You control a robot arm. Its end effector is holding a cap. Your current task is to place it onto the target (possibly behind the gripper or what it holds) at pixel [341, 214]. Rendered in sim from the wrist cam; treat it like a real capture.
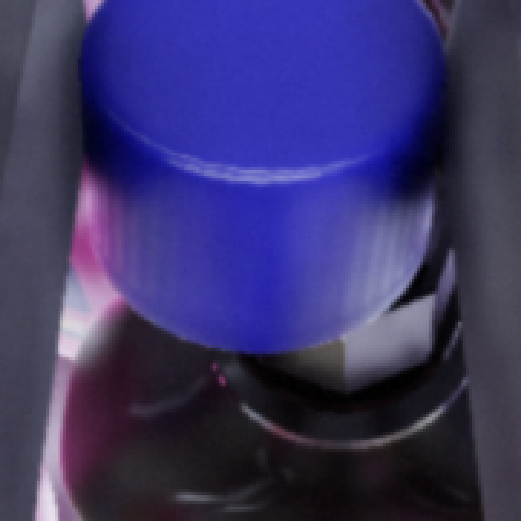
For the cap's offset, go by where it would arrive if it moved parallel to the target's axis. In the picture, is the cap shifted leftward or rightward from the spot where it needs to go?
It's shifted leftward.
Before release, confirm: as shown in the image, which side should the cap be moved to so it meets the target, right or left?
Right
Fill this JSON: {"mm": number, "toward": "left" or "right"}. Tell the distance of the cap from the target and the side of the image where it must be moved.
{"mm": 7, "toward": "right"}
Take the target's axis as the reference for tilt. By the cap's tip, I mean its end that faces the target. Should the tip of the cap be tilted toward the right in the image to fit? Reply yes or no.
yes
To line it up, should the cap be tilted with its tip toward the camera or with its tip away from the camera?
Tilt it 8° with its tip away from the camera.
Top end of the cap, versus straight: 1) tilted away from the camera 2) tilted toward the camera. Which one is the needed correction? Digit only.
2
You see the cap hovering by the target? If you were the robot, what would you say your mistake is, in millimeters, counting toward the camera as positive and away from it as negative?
+5 mm
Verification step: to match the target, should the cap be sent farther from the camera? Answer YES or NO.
YES
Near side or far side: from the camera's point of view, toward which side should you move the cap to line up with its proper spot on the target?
Far side
